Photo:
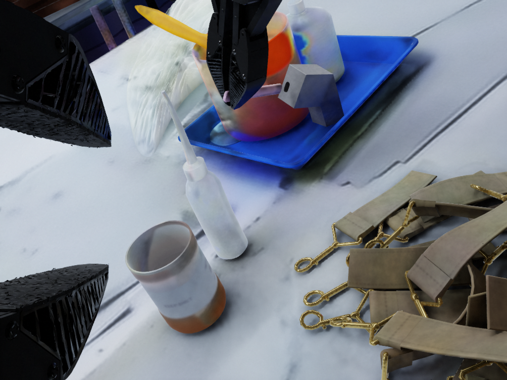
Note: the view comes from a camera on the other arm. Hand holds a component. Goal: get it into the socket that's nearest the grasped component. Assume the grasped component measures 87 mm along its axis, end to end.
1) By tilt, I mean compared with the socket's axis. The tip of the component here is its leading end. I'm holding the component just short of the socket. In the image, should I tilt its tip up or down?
Down

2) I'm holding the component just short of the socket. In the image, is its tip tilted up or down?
Up

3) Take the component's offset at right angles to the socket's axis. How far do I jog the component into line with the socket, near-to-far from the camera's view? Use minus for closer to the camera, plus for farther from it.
+3 mm

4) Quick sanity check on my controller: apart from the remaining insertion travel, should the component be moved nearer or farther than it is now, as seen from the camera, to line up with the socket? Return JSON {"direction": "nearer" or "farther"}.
{"direction": "farther"}

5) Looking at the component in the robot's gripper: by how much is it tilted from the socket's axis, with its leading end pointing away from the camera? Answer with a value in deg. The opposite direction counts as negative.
0

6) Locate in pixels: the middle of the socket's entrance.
(286, 87)

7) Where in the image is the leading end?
(280, 88)

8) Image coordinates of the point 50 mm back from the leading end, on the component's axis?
(249, 93)

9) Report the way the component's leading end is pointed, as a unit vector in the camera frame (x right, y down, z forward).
[0.70, -0.23, 0.67]

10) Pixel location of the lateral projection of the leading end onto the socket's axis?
(278, 87)

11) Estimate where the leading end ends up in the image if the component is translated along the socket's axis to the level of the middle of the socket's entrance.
(288, 88)
